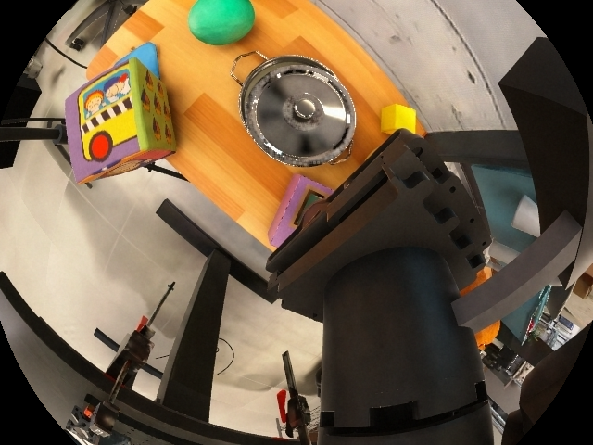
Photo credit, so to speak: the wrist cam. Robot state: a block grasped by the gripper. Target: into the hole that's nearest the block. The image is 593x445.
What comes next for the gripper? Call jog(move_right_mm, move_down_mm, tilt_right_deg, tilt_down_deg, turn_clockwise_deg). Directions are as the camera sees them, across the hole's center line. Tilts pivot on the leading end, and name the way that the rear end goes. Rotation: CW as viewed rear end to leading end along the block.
jog(0.1, 0.3, 0, -1, 0)
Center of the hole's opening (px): (317, 213)
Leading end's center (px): (318, 213)
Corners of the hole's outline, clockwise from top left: (309, 188), (341, 204), (325, 237), (293, 224)
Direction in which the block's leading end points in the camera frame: [-0.19, -0.28, 0.94]
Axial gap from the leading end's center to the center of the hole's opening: 1 mm
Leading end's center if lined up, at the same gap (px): (318, 214)
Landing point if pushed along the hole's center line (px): (317, 213)
